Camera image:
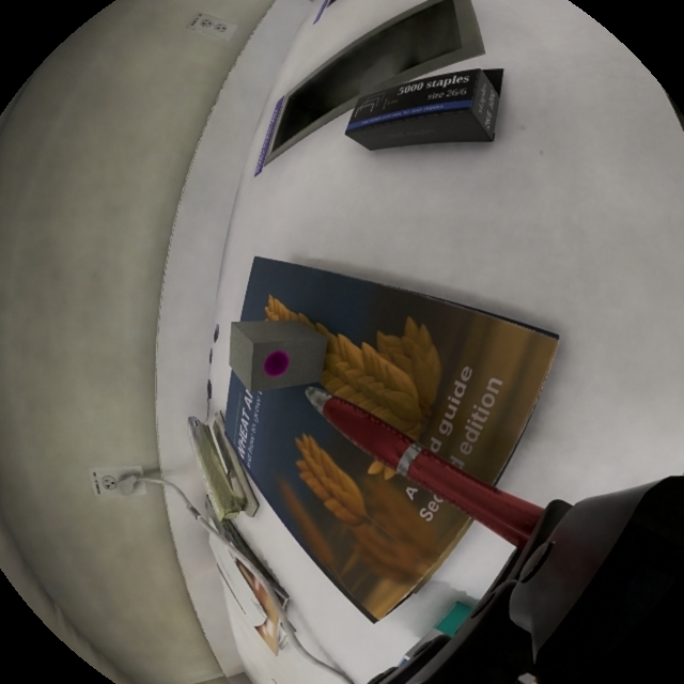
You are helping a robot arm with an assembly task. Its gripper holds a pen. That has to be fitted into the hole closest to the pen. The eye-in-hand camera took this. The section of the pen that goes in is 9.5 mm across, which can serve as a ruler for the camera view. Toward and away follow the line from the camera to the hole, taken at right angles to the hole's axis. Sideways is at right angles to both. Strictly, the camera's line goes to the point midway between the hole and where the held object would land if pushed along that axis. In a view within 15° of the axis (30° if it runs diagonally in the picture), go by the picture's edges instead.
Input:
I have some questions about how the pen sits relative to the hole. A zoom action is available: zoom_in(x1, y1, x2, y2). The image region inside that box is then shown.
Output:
zoom_in(230, 300, 390, 460)
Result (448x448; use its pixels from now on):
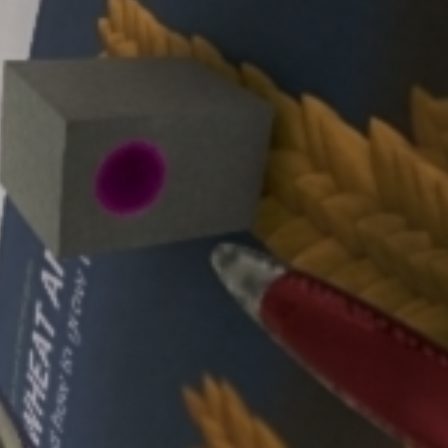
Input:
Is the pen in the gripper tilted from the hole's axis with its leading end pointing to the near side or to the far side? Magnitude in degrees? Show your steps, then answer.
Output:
If it were straight, the pen would be seen about 45° from end-on
It's seen about 47° from end-on
Its rear end leans 47 - 45 = 2° to the far side, so its leading end points to the near side
Answer: near side, 2°
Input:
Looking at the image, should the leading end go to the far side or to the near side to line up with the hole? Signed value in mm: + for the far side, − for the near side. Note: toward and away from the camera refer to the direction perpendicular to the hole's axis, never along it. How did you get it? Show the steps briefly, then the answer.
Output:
Leading end at [220, 254], hole at [131, 179]
Gap along the axis ≈ 25.1 mm
Pushed straight in, it lands at [145, 187]
Its miss has a component of 16.8 px to the far side
Scale that way ≈ 4.54 px/mm
Offset = 16.8 / 4.54 = 3.7 mm
Answer: -3.7
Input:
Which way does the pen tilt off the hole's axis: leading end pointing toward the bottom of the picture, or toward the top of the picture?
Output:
down
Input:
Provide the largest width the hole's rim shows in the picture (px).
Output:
65 px
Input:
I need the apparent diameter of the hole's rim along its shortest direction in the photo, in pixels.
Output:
52 px
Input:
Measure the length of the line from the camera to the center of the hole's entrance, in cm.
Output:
13.9 cm
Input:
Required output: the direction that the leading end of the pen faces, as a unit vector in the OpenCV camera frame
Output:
[-0.67, -0.31, 0.67]
